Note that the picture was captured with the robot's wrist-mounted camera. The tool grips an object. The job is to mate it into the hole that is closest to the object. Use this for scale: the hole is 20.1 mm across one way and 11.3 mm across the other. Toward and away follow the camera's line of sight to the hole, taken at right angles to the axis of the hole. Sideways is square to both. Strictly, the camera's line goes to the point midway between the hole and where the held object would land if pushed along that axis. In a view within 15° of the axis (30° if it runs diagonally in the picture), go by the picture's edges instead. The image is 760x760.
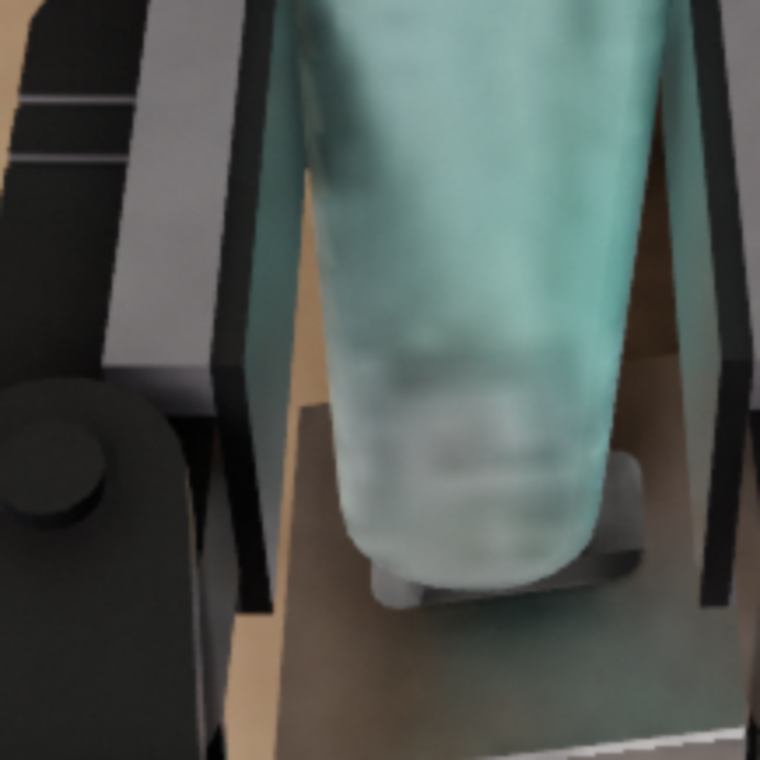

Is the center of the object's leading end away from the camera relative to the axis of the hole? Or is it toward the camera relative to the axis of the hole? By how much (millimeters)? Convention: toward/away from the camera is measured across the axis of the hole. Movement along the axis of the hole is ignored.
toward, 3 mm
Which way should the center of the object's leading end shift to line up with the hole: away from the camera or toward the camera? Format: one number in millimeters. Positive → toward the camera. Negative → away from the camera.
-3
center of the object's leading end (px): (472, 547)
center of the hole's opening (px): (507, 528)
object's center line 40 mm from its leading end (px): (480, 150)
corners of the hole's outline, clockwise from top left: (375, 481), (640, 446), (644, 577), (369, 612)
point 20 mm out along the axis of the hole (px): (440, 367)
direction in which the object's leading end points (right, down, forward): [-0.05, 0.72, 0.69]
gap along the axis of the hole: 3 mm
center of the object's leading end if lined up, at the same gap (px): (496, 502)
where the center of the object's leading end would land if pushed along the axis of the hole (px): (483, 573)
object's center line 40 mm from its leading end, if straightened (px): (319, 193)
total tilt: 15°
